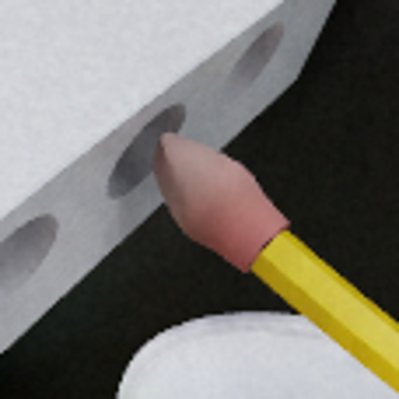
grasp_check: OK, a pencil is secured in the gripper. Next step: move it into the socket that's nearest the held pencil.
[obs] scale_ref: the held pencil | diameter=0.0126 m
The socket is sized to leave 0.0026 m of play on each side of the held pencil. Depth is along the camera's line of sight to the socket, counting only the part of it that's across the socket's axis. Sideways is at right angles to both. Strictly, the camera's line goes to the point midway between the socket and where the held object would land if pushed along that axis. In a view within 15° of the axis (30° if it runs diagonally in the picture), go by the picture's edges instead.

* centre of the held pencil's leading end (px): (158, 147)
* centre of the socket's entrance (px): (147, 152)
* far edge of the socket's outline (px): (159, 162)
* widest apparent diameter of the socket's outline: 121 px
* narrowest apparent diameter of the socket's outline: 35 px
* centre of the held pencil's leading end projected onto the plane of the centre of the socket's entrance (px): (151, 141)
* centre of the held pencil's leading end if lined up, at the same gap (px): (154, 158)
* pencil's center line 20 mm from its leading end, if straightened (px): (267, 234)
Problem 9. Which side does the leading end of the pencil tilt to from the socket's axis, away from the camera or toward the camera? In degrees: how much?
3° away
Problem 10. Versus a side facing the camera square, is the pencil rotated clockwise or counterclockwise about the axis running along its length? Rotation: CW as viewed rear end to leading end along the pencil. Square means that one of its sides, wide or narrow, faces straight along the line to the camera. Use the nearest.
clockwise
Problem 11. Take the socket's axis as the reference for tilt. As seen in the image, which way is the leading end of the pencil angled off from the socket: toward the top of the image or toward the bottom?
top
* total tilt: 5°
